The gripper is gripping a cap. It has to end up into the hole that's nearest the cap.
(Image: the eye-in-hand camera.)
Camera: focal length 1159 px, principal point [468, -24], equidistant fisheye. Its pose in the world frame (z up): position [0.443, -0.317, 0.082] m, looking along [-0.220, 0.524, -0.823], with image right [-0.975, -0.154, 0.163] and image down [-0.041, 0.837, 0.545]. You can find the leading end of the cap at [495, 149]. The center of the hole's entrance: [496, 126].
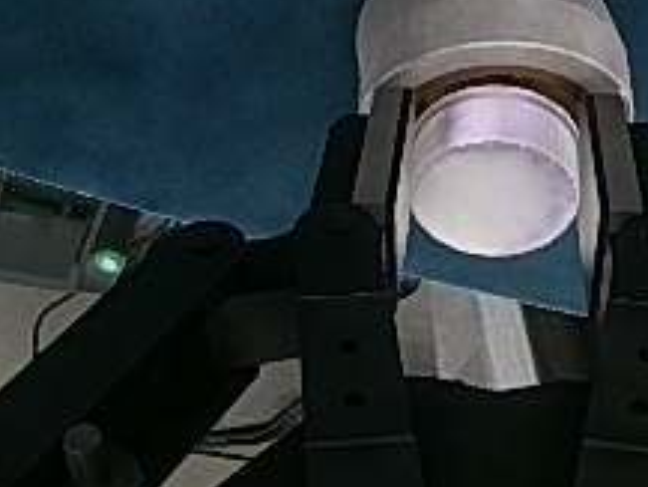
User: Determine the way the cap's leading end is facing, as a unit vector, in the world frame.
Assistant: [-0.19, -0.06, -0.98]
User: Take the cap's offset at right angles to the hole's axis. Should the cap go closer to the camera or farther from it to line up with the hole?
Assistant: Farther
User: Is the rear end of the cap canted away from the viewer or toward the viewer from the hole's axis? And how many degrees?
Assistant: 15° toward
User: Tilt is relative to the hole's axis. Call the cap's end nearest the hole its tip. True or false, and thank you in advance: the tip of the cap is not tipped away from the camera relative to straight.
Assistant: False
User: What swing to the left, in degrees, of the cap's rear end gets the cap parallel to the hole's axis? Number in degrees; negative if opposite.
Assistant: -3
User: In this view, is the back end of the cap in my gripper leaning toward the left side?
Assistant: Yes
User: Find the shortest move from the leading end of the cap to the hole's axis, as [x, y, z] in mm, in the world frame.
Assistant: [-0.7, 1.5, -0.4]
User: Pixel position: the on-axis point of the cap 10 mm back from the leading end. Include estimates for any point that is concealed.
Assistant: [494, 188]
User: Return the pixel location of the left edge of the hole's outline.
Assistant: [408, 130]
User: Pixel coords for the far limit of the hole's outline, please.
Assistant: [498, 171]
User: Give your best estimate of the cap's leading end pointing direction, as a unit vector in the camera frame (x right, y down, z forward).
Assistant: [0.04, -0.57, 0.82]
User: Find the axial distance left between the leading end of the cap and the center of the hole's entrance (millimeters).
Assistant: 6.0
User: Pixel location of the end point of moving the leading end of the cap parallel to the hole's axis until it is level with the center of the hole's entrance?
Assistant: [494, 121]
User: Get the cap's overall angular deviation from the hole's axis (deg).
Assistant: 15
